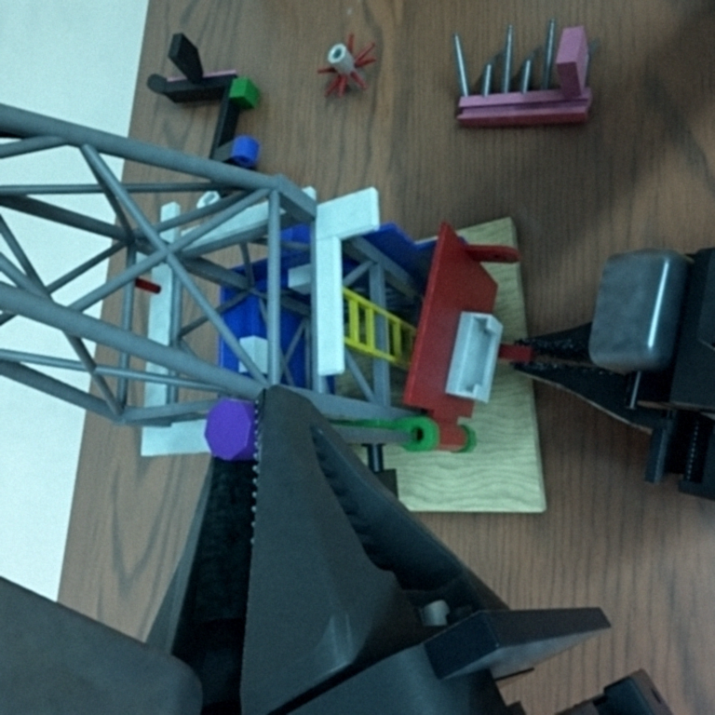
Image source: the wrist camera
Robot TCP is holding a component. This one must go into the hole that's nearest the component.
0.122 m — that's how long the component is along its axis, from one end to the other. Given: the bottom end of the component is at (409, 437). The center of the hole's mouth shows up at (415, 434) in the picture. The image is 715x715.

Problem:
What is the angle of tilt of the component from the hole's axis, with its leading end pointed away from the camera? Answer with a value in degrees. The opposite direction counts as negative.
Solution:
1
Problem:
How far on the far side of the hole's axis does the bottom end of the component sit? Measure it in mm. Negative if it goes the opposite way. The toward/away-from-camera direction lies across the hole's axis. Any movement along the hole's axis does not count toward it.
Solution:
1.9
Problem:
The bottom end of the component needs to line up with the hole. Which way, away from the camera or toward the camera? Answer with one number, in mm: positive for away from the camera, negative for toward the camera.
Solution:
-1.9
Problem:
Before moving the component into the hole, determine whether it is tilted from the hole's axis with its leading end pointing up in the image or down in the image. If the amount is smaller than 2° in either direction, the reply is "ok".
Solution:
ok
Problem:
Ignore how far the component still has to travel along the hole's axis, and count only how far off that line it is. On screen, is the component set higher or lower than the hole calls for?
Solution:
lower
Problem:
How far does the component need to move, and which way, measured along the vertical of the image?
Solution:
1.7 mm toward the top
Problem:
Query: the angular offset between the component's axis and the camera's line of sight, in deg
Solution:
23°
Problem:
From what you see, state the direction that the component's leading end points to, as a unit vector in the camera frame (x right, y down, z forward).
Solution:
[0.48, 0.15, 0.87]
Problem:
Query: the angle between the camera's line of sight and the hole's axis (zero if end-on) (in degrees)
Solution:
23°
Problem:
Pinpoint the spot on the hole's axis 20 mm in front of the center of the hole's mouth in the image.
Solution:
(397, 432)
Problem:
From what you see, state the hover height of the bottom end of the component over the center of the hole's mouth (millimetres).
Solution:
2.0 mm
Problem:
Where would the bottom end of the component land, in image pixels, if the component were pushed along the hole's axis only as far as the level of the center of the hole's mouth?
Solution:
(411, 437)
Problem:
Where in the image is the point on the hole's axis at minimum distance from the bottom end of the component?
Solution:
(413, 434)
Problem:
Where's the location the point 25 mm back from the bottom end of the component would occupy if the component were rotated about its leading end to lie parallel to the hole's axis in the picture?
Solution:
(386, 435)
